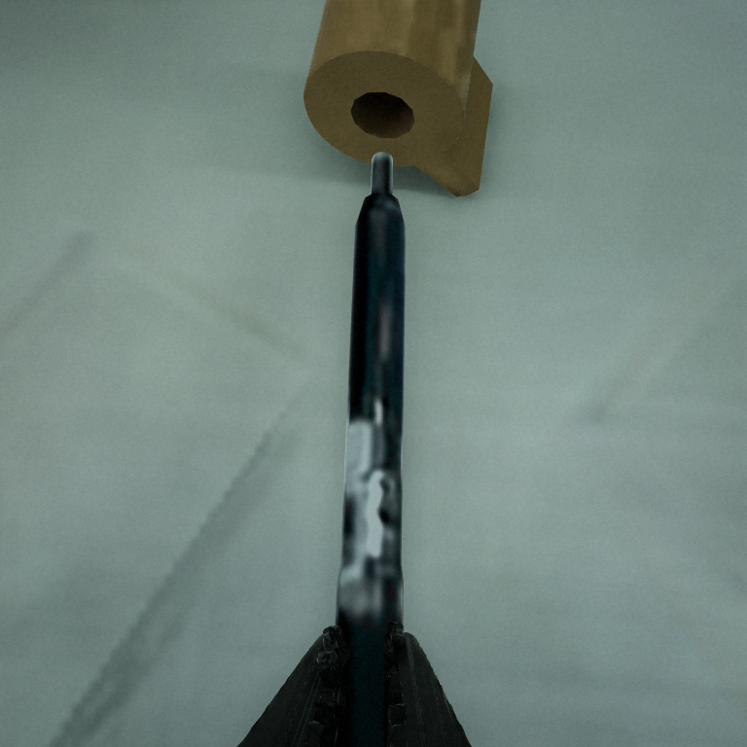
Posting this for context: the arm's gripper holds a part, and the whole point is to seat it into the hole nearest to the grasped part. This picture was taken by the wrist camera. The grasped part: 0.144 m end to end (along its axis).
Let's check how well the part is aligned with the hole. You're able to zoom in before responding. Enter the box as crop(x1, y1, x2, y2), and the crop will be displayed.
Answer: crop(260, 30, 510, 280)
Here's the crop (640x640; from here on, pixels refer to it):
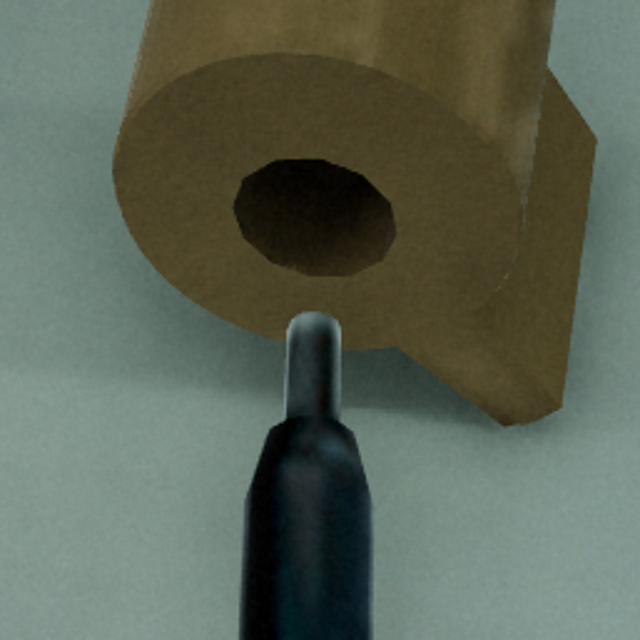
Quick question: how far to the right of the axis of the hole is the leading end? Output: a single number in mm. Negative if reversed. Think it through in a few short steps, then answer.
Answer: Leading end at (314, 329), hole at (314, 220)
Gap along the axis ≈ 10.4 mm
Pushed straight in, it lands at (333, 228)
Its miss has a component of 19.7 px right
Scale that way ≈ 11.56 px/mm
Offset = 19.7 / 11.56 = 1.7 mm
=> 1.7
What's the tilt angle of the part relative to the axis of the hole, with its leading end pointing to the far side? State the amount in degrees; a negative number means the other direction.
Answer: 4
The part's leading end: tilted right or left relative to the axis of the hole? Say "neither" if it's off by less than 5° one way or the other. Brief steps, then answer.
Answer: Leading end at (314, 329)
20 mm back along its center line: (308, 534)
If it were straight, that would be at (274, 538)
The difference has a component of 31.9 px right
At about 12.37 px/mm, that's 31.9 / 12.37 = 2.6 mm
Its rear end leans asin(2.6 / 20) = 7° that way, so its leading end points left
=> Left
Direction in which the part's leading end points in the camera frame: [0.03, -0.95, 0.33]
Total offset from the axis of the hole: 1.8 mm
